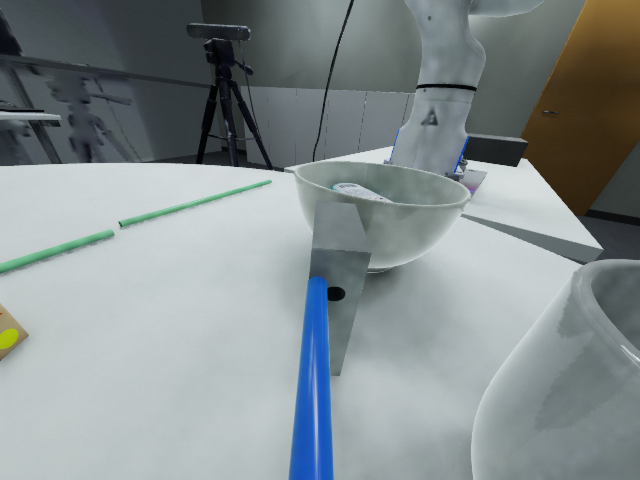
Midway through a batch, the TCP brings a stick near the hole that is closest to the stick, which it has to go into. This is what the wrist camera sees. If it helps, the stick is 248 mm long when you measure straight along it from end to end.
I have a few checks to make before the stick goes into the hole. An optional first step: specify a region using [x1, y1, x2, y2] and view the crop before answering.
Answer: [240, 220, 370, 350]
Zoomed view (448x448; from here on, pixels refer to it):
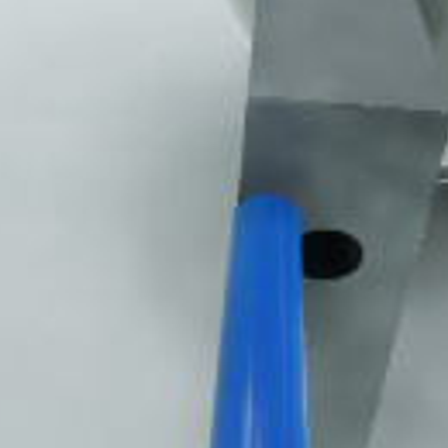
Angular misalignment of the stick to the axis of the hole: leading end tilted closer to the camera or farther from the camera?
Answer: farther
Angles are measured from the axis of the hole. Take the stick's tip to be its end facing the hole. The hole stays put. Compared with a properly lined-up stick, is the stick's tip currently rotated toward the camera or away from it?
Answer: The tip is rotated 3° away from the camera.
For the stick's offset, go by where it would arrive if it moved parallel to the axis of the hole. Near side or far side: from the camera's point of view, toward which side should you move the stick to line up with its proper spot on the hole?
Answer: Far side
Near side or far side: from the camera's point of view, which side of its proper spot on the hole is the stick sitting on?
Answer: Near side
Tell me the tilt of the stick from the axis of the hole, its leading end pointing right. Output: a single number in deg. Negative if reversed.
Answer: 0
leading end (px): [264, 219]
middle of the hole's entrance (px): [325, 255]
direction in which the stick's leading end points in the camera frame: [0.02, -0.45, 0.89]
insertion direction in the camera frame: [0.02, -0.50, 0.86]
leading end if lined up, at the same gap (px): [326, 274]
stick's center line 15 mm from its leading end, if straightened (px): [260, 322]
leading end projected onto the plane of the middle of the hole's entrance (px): [265, 201]
